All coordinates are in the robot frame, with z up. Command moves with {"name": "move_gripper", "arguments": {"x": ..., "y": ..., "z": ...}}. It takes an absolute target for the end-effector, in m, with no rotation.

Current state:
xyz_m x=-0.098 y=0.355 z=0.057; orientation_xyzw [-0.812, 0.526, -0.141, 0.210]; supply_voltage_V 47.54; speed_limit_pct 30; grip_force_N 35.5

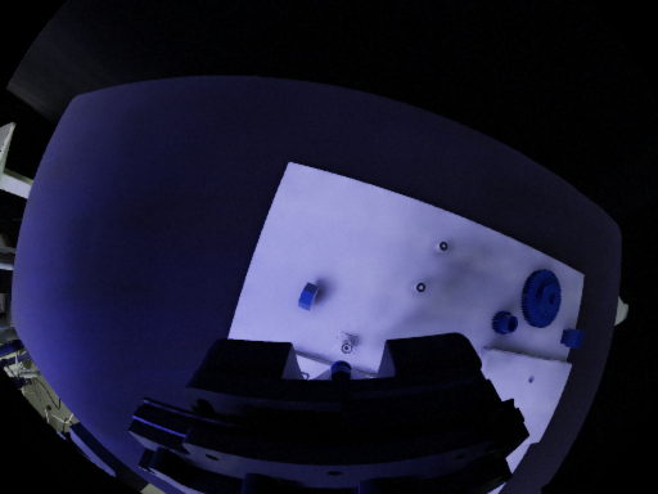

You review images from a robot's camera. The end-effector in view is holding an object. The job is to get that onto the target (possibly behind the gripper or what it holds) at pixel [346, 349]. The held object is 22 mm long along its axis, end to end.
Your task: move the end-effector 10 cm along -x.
{"name": "move_gripper", "arguments": {"x": -0.198, "y": 0.355, "z": 0.057}}

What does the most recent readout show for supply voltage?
47.54 V
